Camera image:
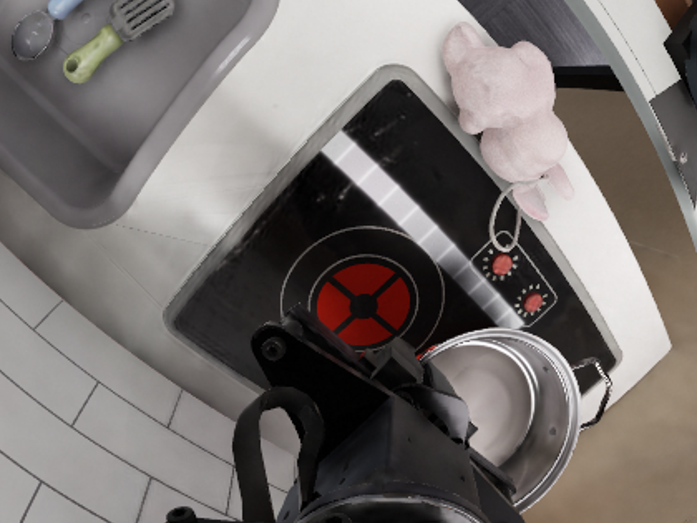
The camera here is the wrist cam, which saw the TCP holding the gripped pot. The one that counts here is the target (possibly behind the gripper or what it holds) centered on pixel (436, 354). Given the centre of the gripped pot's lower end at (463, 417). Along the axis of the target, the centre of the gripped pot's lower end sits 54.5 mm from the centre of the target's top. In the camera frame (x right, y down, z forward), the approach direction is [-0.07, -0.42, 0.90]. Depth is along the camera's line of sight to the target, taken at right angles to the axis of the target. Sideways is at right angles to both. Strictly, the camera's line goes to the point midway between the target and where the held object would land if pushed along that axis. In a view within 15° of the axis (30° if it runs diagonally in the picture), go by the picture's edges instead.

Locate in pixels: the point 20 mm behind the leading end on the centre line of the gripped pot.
(477, 433)
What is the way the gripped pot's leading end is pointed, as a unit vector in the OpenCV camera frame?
[-0.04, -0.02, 1.00]
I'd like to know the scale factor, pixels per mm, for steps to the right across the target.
1.7
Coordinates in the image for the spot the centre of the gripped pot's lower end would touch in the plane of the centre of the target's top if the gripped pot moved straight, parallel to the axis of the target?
(437, 353)
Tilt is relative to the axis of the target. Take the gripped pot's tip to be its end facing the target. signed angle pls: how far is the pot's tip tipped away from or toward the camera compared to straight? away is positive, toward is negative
+22.4°
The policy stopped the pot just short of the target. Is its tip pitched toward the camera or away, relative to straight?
Its tip is pitched away from the camera.
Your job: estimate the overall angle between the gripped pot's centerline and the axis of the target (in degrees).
23.9
